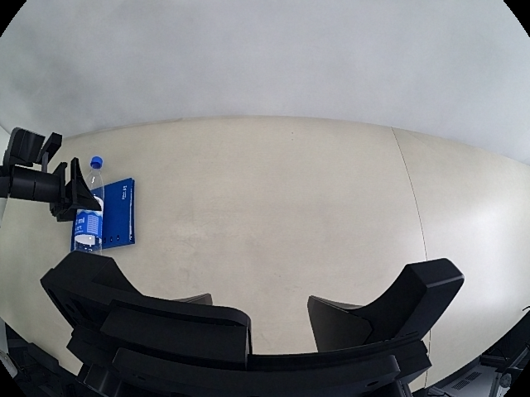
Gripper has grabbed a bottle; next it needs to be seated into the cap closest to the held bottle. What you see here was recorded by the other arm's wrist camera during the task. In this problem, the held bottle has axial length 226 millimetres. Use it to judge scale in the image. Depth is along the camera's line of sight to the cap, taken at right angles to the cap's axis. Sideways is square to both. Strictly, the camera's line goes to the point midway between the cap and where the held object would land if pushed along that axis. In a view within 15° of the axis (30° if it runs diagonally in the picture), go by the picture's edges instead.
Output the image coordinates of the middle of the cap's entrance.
[95, 165]
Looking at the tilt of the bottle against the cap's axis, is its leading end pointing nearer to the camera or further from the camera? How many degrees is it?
3 degrees further
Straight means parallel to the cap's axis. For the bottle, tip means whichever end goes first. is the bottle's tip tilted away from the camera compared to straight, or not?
yes
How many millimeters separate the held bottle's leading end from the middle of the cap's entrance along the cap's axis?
Hard to tell at this size: roughly 0 to 49 mm. A closer look would help.
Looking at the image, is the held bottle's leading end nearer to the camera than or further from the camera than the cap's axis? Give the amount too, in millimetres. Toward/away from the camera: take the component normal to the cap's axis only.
Unclear from this view: probably between 5.0 mm nearer and 14.0 mm further. A closer look or another angle would help.
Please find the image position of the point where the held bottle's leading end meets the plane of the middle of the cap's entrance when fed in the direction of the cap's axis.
[96, 165]
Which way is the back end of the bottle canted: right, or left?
It's canted right.
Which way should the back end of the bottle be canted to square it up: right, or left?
It should be canted left.
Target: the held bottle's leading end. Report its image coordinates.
[96, 166]
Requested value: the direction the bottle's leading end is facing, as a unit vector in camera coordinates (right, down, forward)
[-0.26, -0.87, 0.42]
